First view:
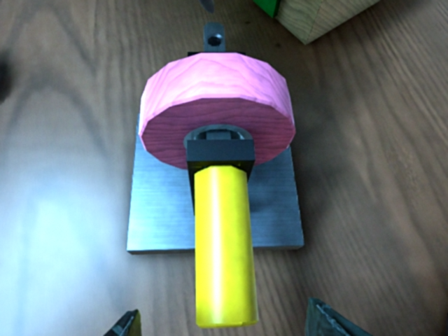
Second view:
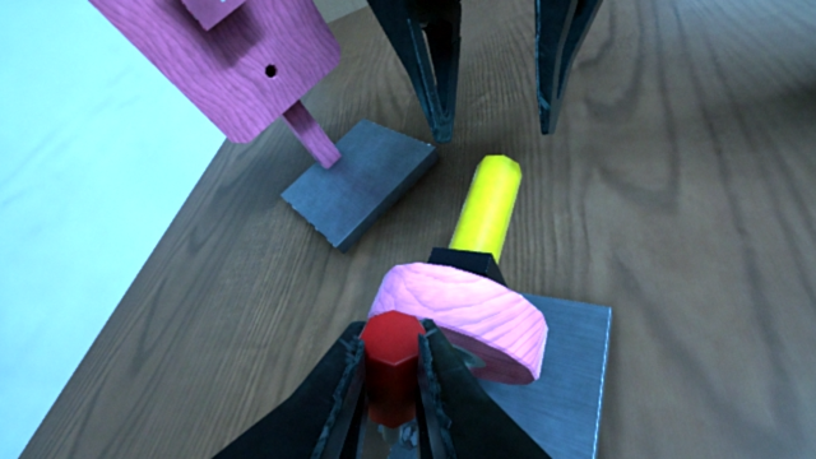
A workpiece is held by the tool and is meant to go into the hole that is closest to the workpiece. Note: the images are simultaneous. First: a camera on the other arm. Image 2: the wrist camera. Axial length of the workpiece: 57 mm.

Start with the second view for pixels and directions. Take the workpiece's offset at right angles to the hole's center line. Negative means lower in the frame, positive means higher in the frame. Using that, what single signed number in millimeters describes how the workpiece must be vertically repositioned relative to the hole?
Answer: +4 mm

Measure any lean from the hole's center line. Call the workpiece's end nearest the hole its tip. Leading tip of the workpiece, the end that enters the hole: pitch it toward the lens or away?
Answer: Toward the lens

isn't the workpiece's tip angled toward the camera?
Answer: no

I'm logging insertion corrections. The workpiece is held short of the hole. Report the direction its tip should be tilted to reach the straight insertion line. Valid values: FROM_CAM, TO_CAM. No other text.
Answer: TO_CAM

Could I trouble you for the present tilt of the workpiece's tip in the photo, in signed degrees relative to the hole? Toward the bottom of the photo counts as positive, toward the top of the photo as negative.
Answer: +22°

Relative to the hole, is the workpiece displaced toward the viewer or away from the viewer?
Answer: Toward the viewer

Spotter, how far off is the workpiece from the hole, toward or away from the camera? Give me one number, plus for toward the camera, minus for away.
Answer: +1 mm

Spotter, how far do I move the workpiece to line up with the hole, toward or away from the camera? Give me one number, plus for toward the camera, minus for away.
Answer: -1 mm
